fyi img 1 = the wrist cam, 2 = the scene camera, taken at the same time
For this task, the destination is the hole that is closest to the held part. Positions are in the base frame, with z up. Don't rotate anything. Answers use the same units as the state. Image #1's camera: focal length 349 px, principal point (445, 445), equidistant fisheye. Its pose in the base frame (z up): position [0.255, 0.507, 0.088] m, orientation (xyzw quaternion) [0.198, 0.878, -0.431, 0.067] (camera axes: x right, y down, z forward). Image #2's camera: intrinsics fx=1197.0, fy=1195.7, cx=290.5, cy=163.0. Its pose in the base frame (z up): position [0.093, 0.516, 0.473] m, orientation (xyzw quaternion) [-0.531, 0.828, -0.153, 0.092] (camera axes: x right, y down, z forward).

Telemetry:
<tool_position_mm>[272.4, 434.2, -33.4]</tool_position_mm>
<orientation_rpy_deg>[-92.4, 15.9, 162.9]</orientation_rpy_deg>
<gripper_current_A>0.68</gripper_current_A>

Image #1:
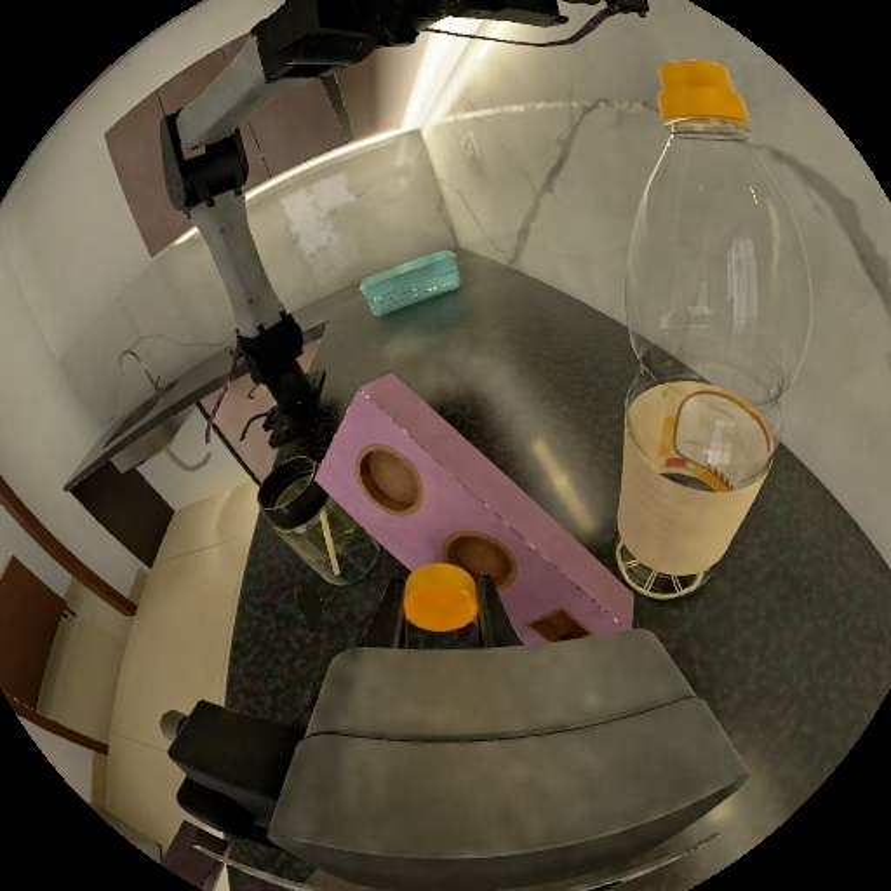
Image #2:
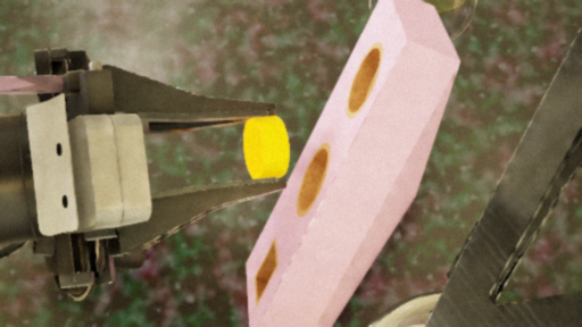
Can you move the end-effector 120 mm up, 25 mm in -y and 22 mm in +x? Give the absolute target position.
[294.4, 409.2, 86.6]
